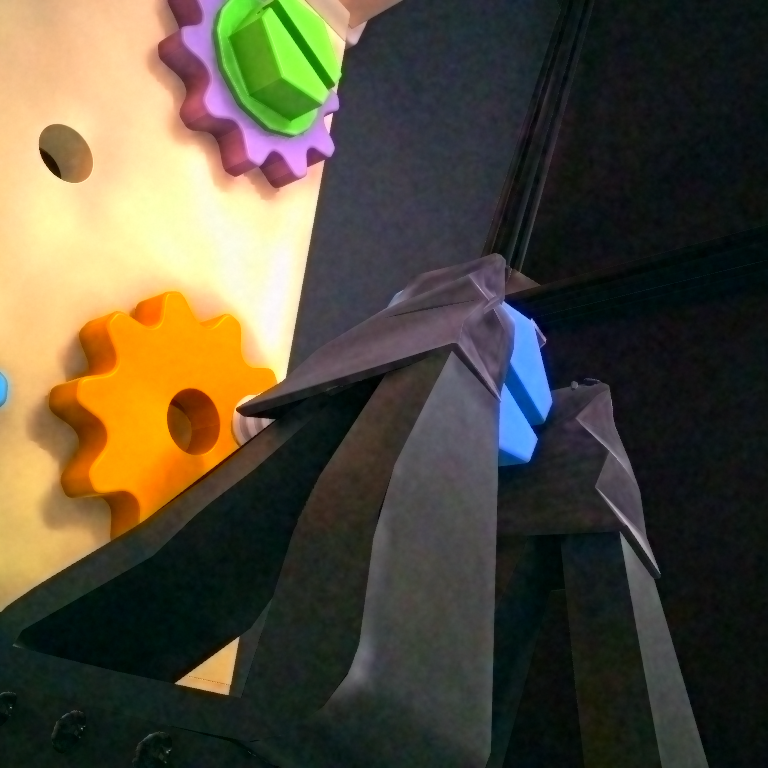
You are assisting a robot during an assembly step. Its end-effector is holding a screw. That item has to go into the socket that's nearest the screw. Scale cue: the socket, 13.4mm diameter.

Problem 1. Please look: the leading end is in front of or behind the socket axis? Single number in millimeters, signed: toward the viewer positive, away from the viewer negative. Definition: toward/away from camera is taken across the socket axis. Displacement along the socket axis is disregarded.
-2.7

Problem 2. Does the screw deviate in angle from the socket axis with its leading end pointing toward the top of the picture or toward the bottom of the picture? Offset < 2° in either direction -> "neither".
neither

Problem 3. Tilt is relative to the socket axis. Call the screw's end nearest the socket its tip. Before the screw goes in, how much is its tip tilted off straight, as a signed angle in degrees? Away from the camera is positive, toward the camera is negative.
+2°

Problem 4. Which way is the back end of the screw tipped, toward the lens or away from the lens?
Toward the lens

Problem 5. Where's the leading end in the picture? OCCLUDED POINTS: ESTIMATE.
(248, 422)

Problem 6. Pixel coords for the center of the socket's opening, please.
(194, 421)

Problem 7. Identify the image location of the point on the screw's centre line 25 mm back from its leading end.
(343, 404)

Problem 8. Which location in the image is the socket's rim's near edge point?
(168, 427)

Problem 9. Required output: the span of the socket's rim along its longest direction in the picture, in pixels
67

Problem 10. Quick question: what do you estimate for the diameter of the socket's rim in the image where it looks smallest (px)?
51

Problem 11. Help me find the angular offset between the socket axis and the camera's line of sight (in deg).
41

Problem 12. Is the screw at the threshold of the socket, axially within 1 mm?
No

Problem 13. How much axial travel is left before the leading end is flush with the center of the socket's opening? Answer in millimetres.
12.2 mm

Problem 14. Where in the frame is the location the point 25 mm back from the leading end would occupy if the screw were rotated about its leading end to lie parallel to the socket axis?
(345, 401)

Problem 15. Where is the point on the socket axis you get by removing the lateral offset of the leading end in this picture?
(236, 412)

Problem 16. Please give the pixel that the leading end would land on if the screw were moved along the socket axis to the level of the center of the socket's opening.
(207, 432)
